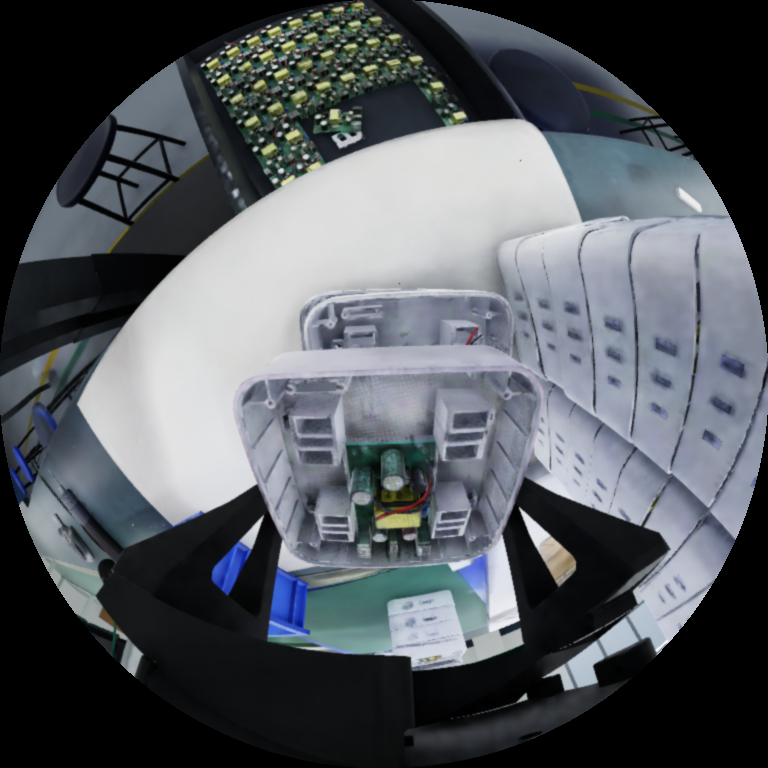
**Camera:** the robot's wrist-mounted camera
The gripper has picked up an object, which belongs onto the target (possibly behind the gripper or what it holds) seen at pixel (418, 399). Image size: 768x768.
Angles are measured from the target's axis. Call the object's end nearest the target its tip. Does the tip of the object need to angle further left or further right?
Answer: Further left
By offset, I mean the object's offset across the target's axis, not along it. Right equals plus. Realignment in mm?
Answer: 19.4 mm
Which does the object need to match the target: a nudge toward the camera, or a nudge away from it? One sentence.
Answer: It needs a nudge toward the camera.
